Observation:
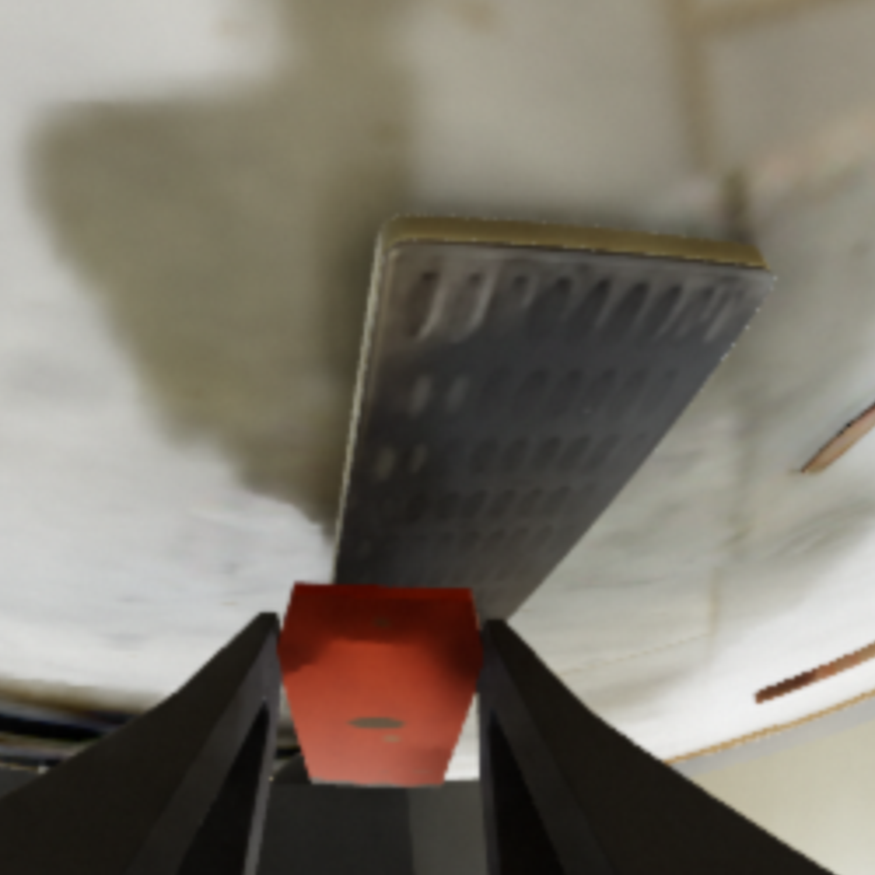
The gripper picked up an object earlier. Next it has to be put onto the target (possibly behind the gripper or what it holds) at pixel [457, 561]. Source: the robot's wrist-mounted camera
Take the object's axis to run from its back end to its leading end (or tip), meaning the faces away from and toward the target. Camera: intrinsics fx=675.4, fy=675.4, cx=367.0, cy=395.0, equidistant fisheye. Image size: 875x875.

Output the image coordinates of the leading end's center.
[378, 717]

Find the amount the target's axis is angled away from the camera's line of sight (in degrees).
69°

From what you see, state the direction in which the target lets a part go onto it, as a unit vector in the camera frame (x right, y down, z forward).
[-0.07, -0.81, 0.59]

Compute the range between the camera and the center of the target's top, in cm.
14.0 cm

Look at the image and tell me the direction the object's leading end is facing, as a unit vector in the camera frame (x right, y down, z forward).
[0.05, -0.67, 0.74]

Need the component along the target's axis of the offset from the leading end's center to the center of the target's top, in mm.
29.3 mm

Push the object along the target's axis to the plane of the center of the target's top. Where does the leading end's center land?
[367, 584]

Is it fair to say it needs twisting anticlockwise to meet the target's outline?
No

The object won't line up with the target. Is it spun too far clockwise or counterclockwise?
It's spun 6° too far counterclockwise.

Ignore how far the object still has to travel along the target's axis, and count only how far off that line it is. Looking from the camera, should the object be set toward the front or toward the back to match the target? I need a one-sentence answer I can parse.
It should be set toward the front.

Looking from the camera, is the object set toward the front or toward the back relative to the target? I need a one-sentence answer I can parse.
It is set toward the back.

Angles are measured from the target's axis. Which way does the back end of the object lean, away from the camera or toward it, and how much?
Toward the camera, 12 degrees.

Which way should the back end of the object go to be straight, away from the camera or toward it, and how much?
Away from the camera, 12 degrees.
